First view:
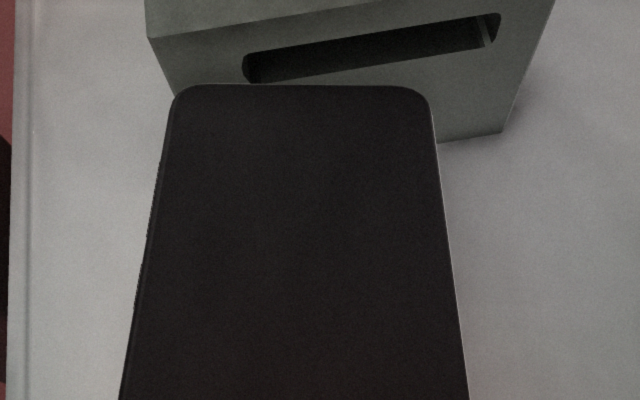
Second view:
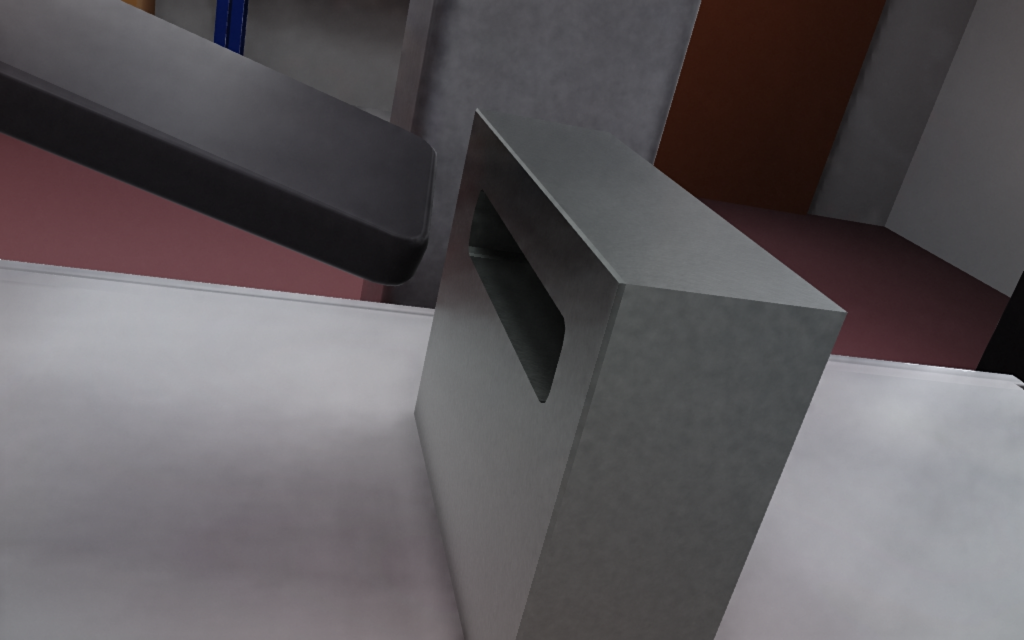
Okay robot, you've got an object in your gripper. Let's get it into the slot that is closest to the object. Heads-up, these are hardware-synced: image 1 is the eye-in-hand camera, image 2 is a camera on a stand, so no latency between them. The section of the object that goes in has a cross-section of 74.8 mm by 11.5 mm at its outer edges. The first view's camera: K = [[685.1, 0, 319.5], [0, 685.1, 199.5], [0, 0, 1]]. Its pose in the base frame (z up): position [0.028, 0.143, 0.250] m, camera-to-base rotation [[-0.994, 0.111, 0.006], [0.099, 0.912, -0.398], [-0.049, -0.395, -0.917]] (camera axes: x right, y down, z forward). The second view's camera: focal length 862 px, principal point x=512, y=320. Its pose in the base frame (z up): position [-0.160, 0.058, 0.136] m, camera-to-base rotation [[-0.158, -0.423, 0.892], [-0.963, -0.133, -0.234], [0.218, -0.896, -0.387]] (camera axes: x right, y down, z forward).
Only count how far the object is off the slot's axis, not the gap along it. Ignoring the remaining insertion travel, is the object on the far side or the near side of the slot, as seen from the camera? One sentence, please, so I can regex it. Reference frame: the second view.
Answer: It is on the far side.

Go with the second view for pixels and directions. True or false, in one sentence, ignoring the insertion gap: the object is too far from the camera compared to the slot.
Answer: True, it is too far from the camera.

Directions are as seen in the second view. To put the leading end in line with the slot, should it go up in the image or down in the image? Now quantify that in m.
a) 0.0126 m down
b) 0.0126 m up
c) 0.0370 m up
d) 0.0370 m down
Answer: a

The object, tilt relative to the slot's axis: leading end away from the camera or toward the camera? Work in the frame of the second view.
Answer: toward

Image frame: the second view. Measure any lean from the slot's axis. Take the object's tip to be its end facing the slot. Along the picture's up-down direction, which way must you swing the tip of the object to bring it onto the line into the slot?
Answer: Upward

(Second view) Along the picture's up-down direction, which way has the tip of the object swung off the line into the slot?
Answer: Downward

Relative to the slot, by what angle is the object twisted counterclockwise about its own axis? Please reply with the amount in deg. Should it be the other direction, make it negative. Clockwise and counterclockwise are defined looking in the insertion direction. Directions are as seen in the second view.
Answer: -5
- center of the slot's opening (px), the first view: x=370, y=50
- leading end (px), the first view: x=300, y=94
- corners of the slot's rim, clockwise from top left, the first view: x=237, y=55, x=503, y=11, x=493, y=45, x=246, y=86
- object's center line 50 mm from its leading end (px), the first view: x=298, y=236
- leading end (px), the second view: x=428, y=210
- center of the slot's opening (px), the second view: x=506, y=278
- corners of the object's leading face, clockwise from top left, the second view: x=440, y=149, x=432, y=247, x=412, y=290, x=425, y=184
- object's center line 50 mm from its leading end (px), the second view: x=215, y=119
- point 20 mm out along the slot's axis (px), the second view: x=414, y=267
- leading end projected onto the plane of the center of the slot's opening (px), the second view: x=489, y=219
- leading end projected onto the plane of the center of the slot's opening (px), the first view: x=293, y=53
